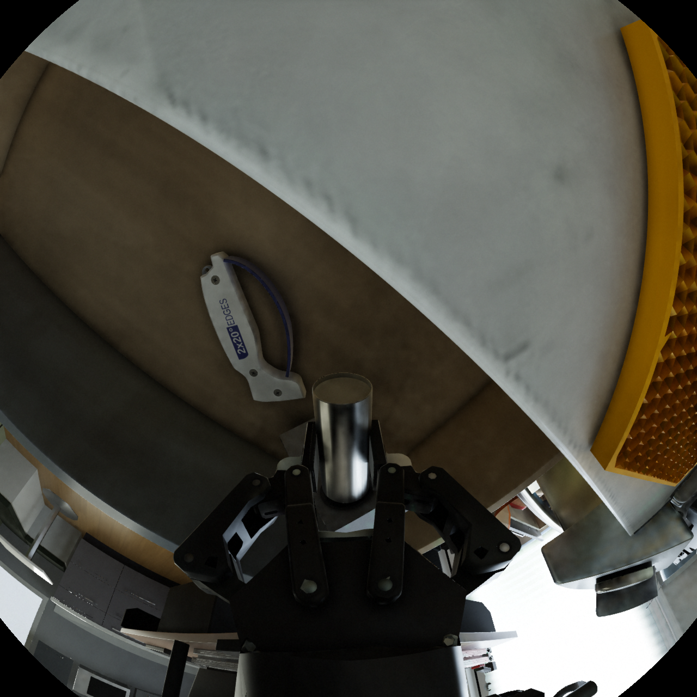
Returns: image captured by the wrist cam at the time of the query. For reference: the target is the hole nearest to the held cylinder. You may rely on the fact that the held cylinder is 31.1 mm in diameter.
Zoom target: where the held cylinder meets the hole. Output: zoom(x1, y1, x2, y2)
zoom(240, 410, 410, 580)
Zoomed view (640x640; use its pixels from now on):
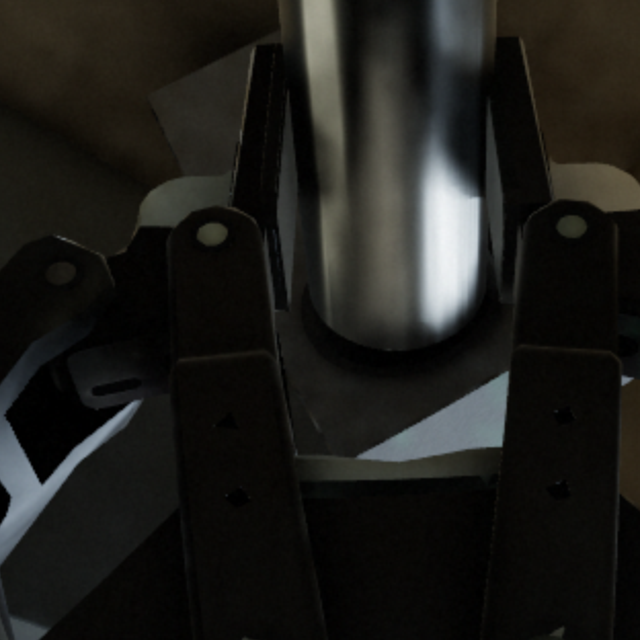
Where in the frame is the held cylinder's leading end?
(397, 282)
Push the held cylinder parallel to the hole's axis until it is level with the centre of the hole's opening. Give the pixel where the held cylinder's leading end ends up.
(404, 298)
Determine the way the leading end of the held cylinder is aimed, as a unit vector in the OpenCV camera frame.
[0.02, 0.91, 0.42]
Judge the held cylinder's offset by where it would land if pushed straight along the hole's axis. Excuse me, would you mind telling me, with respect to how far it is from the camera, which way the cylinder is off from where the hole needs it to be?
Too near the camera
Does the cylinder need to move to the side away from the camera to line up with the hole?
Yes
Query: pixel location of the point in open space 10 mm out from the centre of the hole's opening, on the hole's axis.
(388, 256)
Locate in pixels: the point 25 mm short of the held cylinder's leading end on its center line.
(393, 185)
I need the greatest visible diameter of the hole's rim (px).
189
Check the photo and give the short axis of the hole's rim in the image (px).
141
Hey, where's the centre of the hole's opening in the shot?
(403, 289)
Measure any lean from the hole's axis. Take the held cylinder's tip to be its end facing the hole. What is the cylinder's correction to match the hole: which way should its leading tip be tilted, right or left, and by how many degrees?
Right, 13.6 degrees
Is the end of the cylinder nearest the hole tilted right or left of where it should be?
left
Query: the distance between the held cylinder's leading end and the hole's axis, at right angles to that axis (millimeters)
2.1
